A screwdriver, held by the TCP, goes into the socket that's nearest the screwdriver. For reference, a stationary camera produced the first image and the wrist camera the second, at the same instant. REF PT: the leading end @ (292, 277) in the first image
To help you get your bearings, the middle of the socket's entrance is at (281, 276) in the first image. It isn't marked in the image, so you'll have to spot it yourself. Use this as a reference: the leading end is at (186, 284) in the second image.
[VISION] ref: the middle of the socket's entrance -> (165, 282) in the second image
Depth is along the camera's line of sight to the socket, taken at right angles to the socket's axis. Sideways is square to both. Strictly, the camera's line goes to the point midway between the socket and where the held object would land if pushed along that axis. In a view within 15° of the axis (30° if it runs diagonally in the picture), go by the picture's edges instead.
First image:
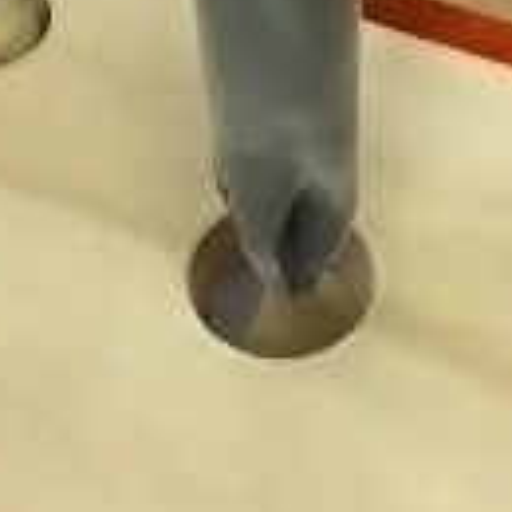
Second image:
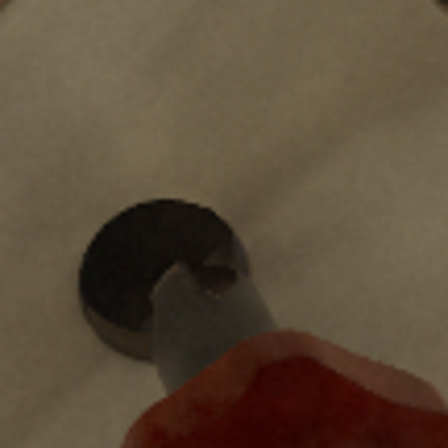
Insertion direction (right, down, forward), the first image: [0.07, 0.51, 0.86]
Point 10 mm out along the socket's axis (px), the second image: (179, 314)
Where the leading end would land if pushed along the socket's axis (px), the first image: (292, 291)

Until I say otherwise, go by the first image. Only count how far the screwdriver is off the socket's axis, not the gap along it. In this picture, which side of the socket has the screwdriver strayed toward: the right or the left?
It has strayed toward the right.

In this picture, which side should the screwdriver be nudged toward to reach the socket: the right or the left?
It should be nudged toward the left.

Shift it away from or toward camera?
Away

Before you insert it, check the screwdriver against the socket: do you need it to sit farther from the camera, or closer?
Farther
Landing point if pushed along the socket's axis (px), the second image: (183, 277)
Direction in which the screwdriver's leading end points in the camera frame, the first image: [0.08, 0.50, 0.86]
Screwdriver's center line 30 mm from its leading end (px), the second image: (239, 395)
